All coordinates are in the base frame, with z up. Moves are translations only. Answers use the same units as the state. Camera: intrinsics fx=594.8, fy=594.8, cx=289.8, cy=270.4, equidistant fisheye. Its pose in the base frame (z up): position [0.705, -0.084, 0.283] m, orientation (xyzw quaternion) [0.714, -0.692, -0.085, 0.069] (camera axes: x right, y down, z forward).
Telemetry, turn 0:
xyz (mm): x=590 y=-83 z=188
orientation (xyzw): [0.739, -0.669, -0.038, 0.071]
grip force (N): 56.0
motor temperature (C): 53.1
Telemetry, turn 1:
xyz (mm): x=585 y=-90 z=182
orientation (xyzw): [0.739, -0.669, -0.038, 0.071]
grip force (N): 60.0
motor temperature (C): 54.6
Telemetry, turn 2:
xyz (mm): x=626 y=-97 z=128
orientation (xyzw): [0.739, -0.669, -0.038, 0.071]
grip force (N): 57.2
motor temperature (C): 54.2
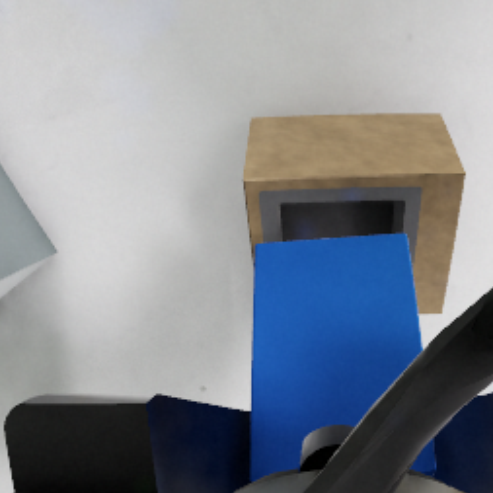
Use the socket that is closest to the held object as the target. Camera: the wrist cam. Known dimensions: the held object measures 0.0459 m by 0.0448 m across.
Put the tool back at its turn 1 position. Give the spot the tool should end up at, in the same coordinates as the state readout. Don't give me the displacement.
x=585 y=-90 z=182
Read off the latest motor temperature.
54.2 C
